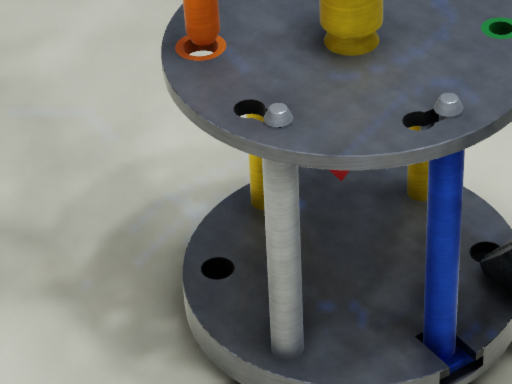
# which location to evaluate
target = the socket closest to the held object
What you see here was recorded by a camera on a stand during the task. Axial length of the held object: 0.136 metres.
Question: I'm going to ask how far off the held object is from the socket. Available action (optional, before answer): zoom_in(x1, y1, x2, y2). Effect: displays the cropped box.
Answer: zoom_in(150, 0, 250, 100)
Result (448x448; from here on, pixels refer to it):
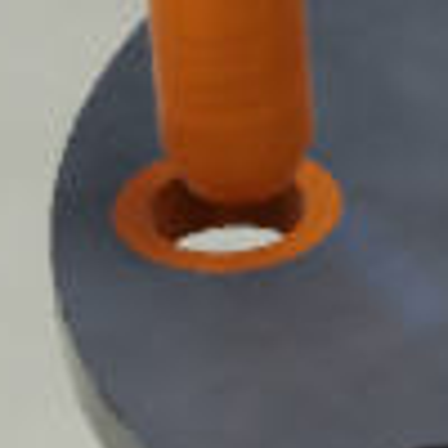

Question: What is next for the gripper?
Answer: Shift the held object 0.12 cm left and 0.26 cm farther from the camera. Then push it straight in.
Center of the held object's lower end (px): [241, 174]
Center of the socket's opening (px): [227, 208]
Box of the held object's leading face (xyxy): [178, 139, 304, 209]
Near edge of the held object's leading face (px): [243, 208]
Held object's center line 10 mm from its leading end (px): [231, 65]
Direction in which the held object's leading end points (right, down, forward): [0.05, 0.78, 0.63]
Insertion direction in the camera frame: [0.04, 0.78, 0.62]
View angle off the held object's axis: 57 deg

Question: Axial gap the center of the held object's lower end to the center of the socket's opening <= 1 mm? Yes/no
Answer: No
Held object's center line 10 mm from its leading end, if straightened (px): [233, 64]
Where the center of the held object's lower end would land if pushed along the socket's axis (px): [244, 224]
